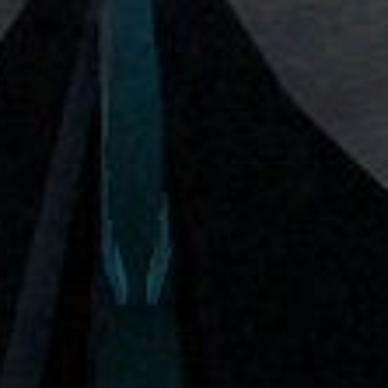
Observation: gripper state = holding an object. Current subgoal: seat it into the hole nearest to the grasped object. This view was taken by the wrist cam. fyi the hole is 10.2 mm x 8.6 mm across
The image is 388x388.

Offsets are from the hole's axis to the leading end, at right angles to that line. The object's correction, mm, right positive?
1.6 mm

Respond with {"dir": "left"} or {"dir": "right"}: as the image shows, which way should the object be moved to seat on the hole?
{"dir": "right"}

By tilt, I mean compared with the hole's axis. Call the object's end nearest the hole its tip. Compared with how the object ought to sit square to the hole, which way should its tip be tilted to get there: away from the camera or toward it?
Away from the camera

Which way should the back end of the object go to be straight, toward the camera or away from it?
Toward the camera, by 8°.

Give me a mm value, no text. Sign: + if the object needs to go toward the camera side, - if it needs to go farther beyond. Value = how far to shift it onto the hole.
-4.1

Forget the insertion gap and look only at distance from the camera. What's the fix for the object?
Move it away from the camera.
